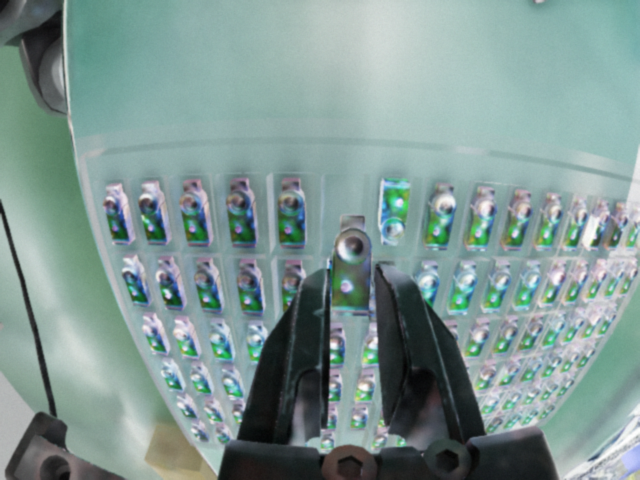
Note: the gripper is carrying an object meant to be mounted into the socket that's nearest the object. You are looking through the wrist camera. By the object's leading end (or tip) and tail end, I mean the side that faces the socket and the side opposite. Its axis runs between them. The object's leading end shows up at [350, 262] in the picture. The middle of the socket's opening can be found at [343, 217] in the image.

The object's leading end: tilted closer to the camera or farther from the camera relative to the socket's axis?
farther
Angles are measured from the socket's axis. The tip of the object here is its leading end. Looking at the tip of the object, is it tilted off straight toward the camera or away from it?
Away
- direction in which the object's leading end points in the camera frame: [0.04, -0.11, 0.99]
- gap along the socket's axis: 39.9 mm
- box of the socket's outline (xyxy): [319, 173, 370, 256]
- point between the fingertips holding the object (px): [351, 270]
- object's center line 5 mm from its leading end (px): [351, 265]
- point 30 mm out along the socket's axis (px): [349, 249]
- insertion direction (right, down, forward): [0.00, -0.45, 0.89]
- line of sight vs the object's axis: 10.7°
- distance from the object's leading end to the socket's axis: 0.3 mm
